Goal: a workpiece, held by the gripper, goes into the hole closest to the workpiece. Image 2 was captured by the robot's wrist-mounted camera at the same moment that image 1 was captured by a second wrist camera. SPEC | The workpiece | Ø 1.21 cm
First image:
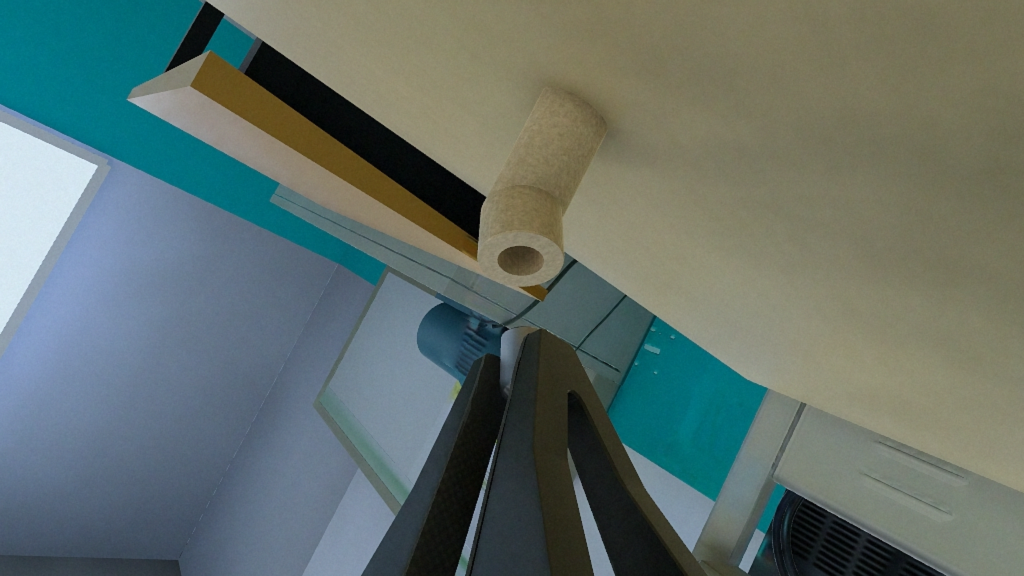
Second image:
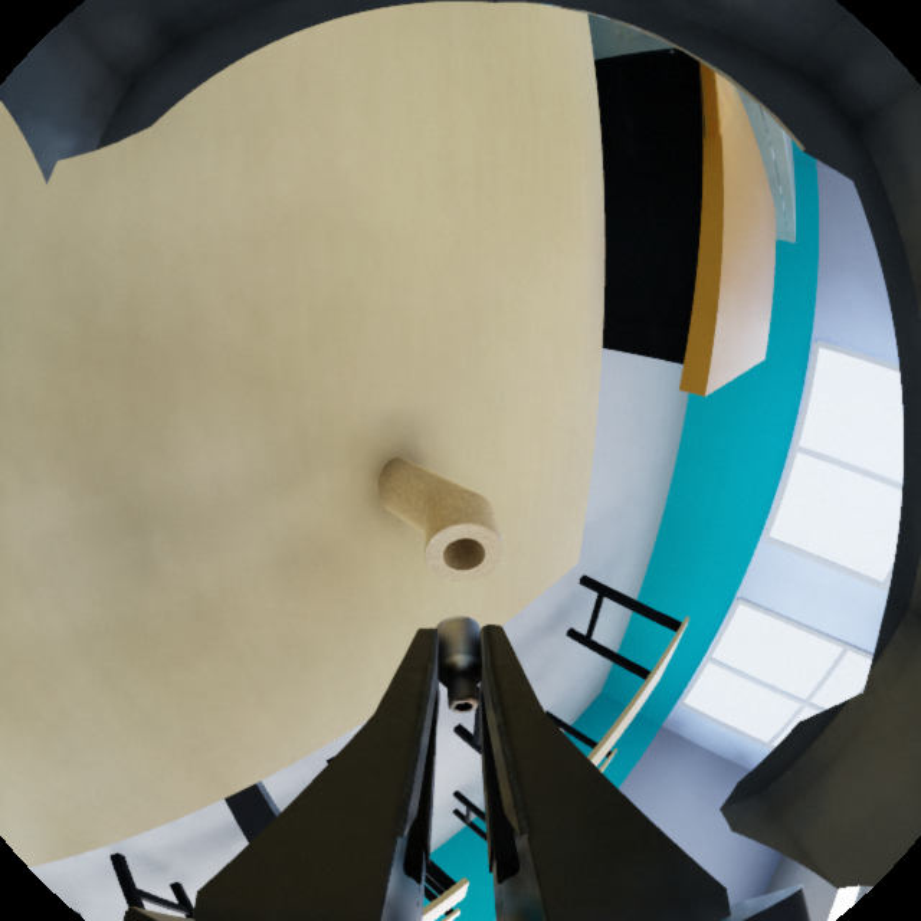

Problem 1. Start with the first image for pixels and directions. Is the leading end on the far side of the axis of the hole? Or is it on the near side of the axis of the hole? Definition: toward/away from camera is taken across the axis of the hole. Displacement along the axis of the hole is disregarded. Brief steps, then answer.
The first image: leading end at (525, 336), hole at (520, 261)
The second image: leading end at (457, 628), hole at (464, 555)
Let g be the gap along the axis, d the offset away from the first image's camera, and s the offset to the right in the first image
s ≈ 1.5 mm
In the first image it looks 18.3 mm out along the axis: 0.78 g + 0.63 d = 18.3
In the second image it looks 19.3 mm out along the axis: 0.67 g - 0.51 d - 0.53 s = 19.3
Solving: g = 26.8 mm, d = -4.2 mm
Final answer: near side
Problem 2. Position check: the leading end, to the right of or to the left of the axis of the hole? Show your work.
Leading end at (525, 336), hole at (520, 261)
Gap along the axis ≈ 26.9 mm
Pushed straight in, it lands at (526, 251)
Its miss has a component of 5.4 px right
Scale that way ≈ 3.62 px/mm
Offset = 5.4 / 3.62 = 1.5 mm
Final answer: right
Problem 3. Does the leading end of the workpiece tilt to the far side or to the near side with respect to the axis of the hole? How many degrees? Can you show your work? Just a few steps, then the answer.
If it were straight, the workpiece would be seen about 59° from end-on
It's seen about 60° from end-on
Its rear end leans 60 - 59 = 1° to the far side, so its leading end points to the near side
Final answer: 1° to the near side
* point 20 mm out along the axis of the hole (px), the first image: (519, 321)
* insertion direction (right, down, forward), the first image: [0.02, -0.81, 0.59]
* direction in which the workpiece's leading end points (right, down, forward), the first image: [0.01, -0.81, 0.58]
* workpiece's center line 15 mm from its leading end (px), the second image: (461, 676)
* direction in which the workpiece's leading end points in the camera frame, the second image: [-0.07, -0.47, 0.88]
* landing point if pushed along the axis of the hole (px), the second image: (451, 560)
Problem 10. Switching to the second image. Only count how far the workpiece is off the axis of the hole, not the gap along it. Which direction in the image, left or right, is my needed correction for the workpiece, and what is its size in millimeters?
Right, 3.9 mm
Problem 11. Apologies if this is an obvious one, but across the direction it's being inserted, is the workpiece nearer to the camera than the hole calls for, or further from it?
further
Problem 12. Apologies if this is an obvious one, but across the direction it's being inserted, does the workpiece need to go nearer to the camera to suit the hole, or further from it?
nearer
